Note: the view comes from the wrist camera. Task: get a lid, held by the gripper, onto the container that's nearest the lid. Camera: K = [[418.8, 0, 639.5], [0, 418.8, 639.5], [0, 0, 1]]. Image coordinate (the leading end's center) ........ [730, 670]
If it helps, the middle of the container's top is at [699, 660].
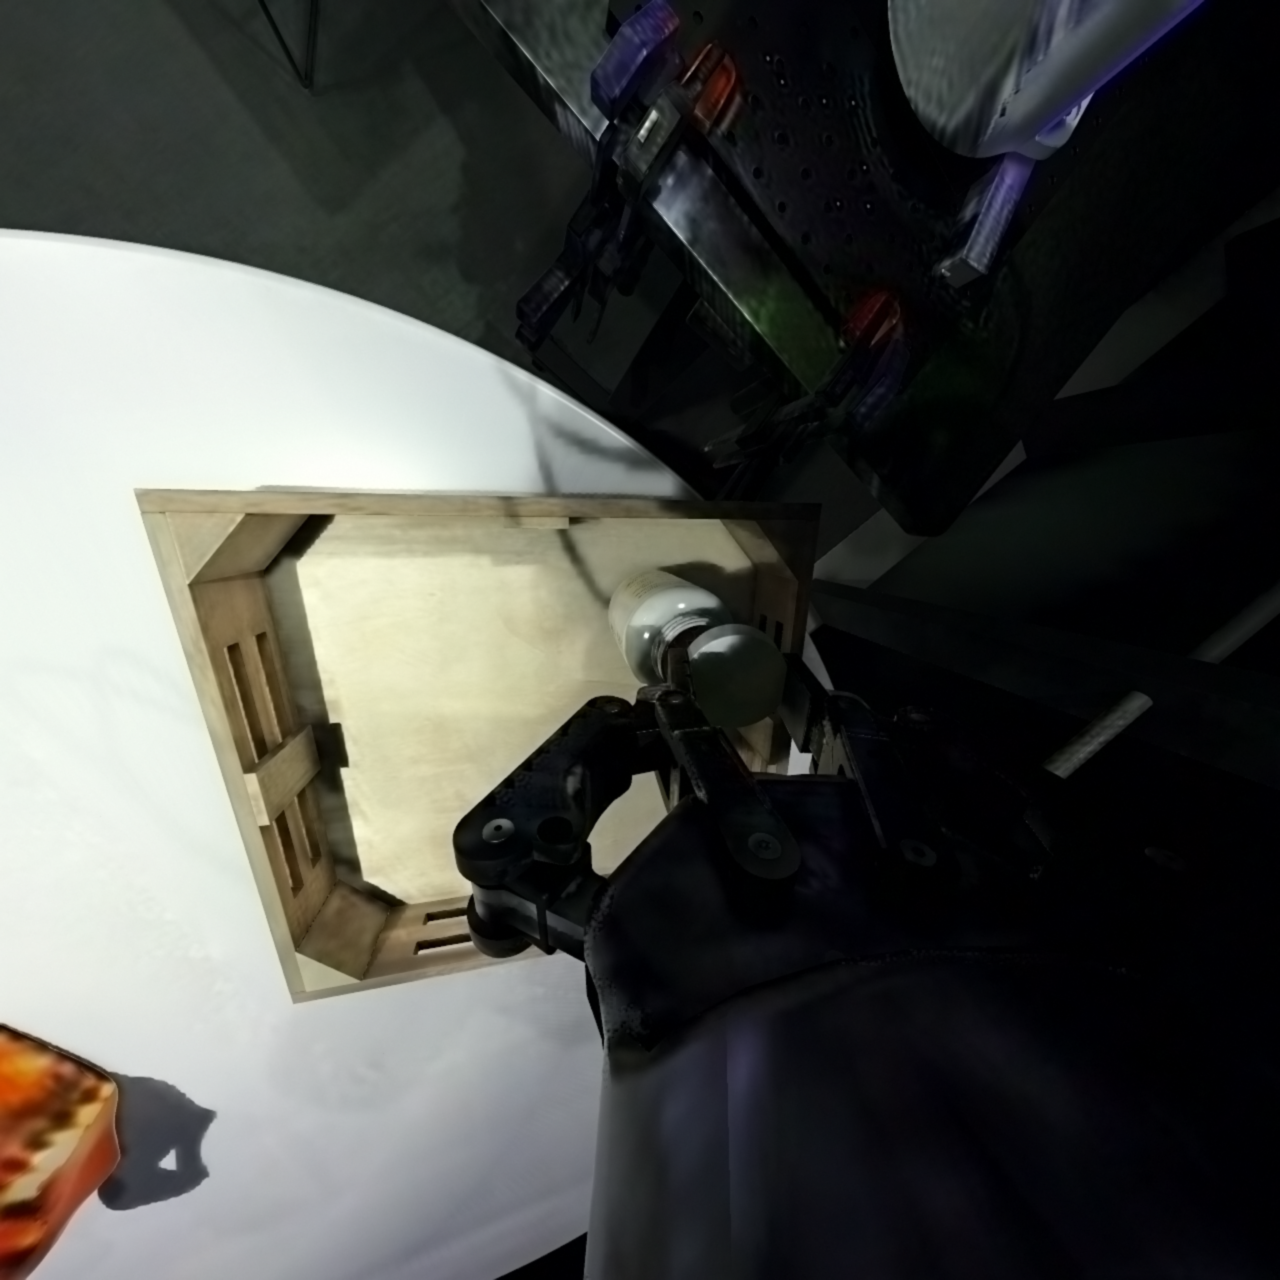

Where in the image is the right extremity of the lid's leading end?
[780, 672]

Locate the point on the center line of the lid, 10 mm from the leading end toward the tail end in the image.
[735, 682]

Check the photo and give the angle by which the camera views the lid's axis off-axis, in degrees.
28 degrees

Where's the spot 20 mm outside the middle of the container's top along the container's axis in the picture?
[716, 677]

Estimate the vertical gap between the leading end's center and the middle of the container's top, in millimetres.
15.0 mm

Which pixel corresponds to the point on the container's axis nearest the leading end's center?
[711, 672]

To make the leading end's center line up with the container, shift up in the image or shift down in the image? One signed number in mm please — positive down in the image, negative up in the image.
0.2

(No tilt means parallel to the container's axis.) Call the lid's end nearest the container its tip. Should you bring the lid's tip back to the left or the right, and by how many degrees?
The left, 13°

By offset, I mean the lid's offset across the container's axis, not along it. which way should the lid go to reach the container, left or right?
left

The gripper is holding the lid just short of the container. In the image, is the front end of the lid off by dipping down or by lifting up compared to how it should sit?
up

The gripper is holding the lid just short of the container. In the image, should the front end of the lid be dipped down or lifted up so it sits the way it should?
down
